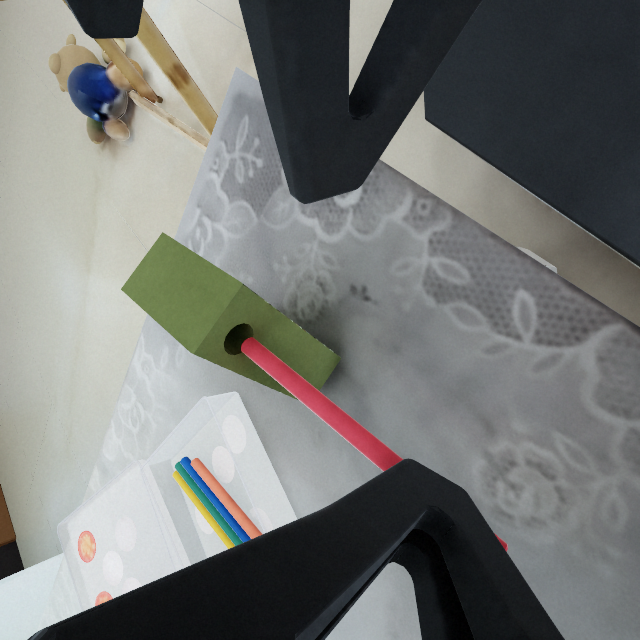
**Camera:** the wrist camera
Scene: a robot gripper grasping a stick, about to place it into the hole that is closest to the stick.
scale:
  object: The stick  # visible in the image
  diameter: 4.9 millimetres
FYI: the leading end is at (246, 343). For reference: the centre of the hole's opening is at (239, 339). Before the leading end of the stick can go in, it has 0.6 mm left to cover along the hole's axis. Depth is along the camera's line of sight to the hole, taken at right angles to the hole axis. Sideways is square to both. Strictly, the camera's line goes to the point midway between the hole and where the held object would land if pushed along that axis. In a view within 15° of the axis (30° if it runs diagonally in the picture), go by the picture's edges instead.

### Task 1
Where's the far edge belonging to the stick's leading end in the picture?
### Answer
(250, 346)

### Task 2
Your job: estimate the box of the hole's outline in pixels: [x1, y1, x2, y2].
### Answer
[223, 323, 253, 354]

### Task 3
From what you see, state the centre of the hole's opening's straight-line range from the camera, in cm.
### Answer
11.2 cm

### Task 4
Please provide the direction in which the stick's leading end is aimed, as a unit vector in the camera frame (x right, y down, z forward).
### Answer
[-0.74, -0.52, 0.43]

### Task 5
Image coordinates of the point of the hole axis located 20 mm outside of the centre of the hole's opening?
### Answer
(288, 377)

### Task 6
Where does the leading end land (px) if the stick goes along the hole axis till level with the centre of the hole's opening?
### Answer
(245, 342)

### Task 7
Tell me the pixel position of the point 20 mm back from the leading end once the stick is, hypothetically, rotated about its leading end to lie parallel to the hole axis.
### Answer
(296, 381)

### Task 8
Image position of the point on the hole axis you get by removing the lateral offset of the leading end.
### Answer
(240, 340)

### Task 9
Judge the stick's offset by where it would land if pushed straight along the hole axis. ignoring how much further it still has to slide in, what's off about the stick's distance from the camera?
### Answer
it's too far

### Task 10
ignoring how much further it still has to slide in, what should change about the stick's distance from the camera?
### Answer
make it closer

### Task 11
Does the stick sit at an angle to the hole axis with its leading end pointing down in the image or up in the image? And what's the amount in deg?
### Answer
2° up

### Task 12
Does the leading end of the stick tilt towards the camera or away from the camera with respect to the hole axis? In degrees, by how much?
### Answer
9° towards
